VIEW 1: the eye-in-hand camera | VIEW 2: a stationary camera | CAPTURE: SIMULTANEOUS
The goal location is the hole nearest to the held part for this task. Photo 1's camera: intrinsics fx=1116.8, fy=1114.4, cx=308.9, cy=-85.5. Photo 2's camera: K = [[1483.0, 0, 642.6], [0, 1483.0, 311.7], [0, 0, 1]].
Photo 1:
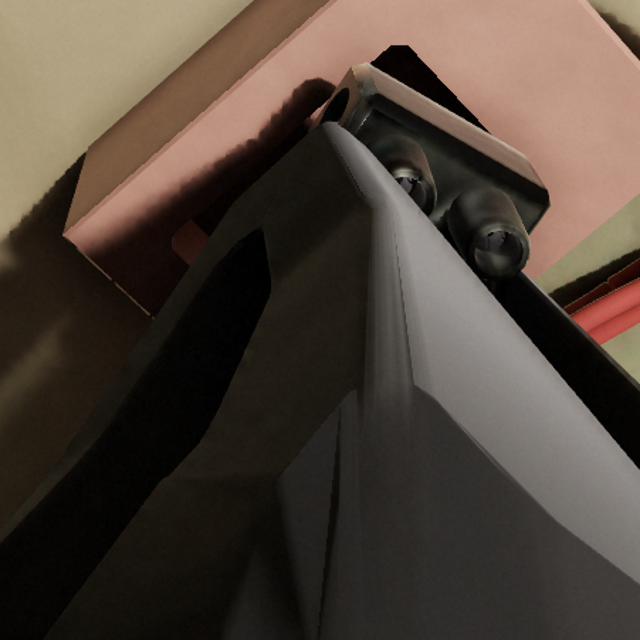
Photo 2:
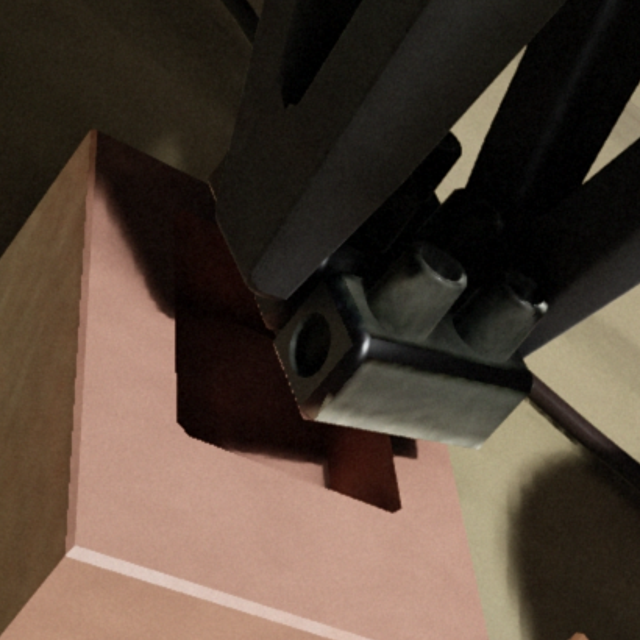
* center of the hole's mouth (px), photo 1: [353, 213]
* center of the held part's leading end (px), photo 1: [358, 230]
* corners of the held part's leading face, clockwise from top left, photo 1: [355, 53], [530, 155], [361, 395], [187, 306]
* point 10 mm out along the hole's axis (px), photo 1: [364, 262]
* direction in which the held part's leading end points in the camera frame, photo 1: [-0.08, -0.22, 0.97]
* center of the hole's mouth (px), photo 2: [283, 354]
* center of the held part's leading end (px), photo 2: [338, 318]
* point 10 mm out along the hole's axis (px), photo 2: [342, 283]
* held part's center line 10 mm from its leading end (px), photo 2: [398, 244]
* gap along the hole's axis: 6.9 mm
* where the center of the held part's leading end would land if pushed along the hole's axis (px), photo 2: [297, 367]
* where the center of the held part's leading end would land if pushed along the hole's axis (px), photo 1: [351, 198]
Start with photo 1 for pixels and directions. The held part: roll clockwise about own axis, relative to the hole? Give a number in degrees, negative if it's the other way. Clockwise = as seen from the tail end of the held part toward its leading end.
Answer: -16
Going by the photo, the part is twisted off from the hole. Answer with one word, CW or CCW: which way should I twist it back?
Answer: CW
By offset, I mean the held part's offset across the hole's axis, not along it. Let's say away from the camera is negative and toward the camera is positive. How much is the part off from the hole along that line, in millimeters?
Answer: +1.8 mm
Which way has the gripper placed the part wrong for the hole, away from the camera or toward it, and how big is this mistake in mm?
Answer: Toward the camera, 1.8 mm.
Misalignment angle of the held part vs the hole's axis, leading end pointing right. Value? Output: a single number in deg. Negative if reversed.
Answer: -1
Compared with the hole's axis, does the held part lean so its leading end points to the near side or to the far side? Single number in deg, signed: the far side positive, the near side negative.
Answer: 0
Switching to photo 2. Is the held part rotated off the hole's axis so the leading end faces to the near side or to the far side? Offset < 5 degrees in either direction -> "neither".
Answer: neither
